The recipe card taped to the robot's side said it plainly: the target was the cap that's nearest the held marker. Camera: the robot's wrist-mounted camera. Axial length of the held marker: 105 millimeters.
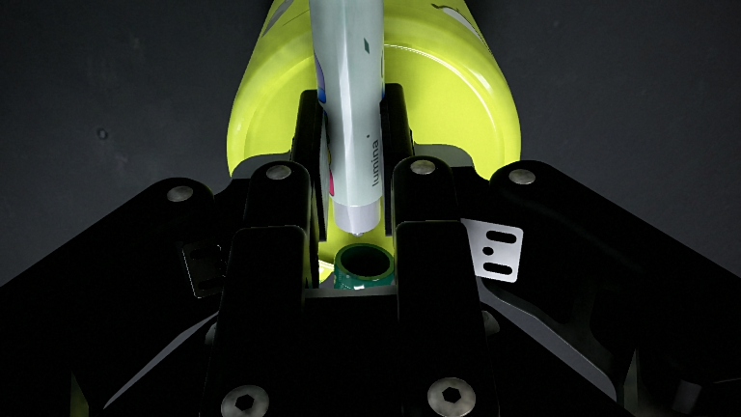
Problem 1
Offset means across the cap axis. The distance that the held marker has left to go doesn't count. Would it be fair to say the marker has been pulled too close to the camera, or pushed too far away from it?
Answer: pushed
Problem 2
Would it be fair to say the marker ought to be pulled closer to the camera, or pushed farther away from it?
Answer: pulled
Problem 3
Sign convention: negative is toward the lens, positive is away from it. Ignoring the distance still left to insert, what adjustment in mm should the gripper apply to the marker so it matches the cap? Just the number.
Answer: -2.7
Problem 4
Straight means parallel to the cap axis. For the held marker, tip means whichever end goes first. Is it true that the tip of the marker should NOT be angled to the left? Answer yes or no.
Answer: no
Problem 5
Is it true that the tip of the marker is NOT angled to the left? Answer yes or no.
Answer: yes
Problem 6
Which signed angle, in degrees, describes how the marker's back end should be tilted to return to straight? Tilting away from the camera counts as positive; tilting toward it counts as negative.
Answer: +11.9°
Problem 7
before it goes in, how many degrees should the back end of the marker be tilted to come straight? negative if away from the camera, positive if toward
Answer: -11.9°
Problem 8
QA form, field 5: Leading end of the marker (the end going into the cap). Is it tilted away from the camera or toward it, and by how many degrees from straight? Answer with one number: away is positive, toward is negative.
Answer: 11.9°
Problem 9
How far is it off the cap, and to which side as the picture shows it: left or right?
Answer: 3.2 mm to the left
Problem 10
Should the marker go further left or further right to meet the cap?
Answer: right
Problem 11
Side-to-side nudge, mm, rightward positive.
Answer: 3.2 mm
